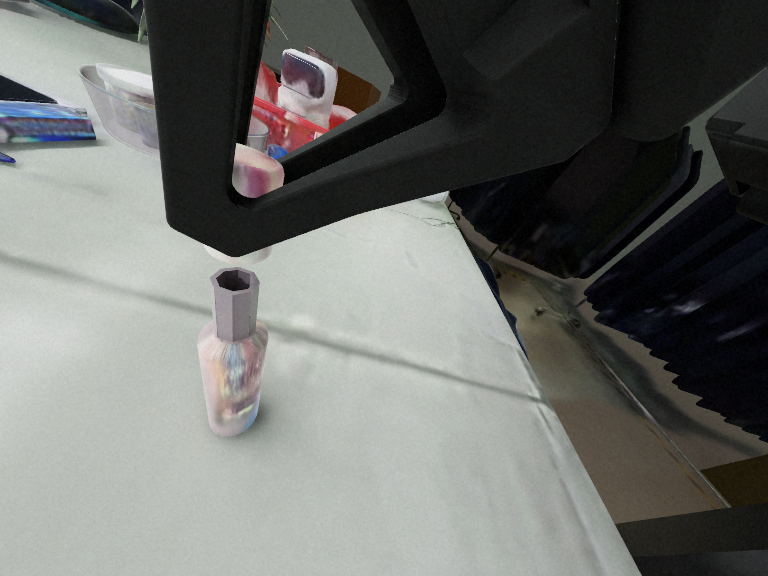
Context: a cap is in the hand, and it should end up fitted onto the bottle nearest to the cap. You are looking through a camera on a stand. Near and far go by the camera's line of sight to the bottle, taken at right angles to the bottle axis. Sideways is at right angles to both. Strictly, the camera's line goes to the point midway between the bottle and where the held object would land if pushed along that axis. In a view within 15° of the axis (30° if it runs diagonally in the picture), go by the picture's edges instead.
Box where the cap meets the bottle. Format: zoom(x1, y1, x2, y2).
zoom(160, 100, 410, 350)
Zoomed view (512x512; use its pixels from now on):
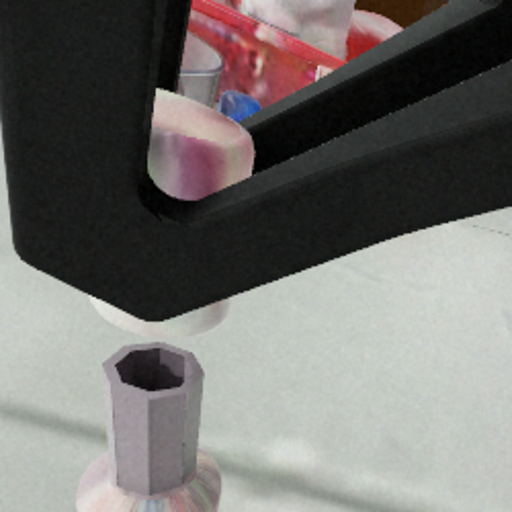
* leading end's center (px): x=163, y=304
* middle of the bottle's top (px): x=155, y=368
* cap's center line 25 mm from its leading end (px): x=174, y=120
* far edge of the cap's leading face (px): x=163, y=272
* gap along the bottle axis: 10 mm
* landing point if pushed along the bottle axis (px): x=162, y=355
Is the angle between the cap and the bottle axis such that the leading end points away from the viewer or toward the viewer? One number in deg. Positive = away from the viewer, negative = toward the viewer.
0
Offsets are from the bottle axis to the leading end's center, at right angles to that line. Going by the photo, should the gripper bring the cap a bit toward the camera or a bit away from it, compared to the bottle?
A bit toward the camera, 3 mm.
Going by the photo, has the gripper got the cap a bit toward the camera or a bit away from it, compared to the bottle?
A bit away from the camera, 3 mm.
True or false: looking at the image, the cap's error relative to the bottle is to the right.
True
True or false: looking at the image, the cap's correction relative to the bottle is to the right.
False
